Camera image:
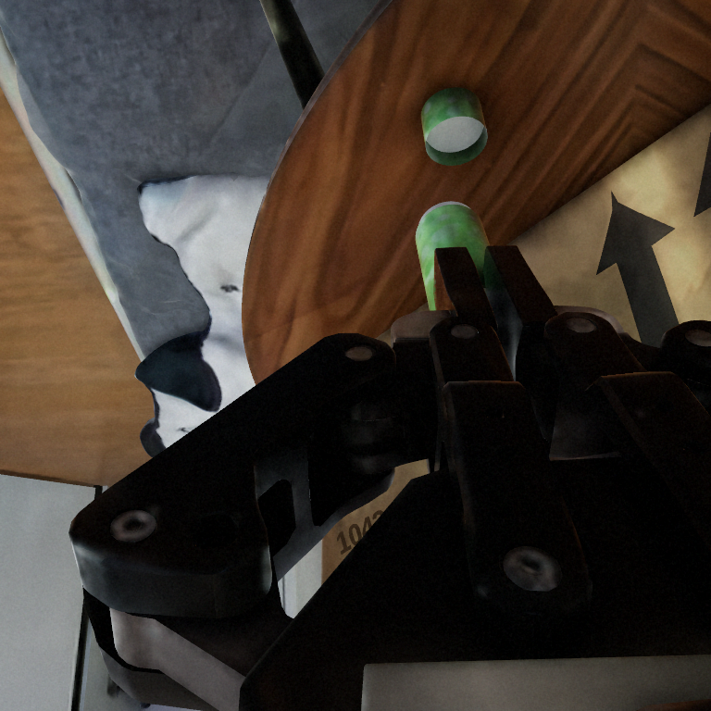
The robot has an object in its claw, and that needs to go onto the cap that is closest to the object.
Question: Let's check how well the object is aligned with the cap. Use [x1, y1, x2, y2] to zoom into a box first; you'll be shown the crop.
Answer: [320, 60, 530, 270]
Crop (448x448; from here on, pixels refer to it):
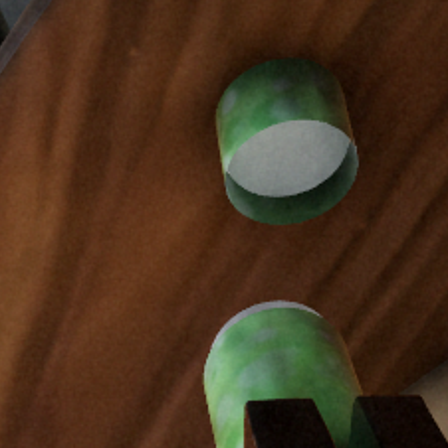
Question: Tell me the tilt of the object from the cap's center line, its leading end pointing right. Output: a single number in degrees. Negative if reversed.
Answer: -4
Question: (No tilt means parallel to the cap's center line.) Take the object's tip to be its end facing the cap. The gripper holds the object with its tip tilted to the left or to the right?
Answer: The tip is tilted to the left.
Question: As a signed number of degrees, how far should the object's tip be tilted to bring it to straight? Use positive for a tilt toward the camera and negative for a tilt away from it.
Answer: +18°
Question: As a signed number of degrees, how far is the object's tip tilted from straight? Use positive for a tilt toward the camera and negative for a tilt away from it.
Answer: -18°
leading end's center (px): (271, 354)
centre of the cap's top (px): (287, 150)
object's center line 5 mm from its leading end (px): (277, 374)
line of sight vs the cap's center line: 42°
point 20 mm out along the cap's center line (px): (307, 254)
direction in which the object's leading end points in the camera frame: [-0.05, -0.63, 0.78]
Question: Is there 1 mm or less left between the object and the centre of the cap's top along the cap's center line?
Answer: no
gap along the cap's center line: 36.1 mm
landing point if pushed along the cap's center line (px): (238, 160)
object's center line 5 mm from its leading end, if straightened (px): (276, 384)
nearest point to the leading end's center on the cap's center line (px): (324, 345)
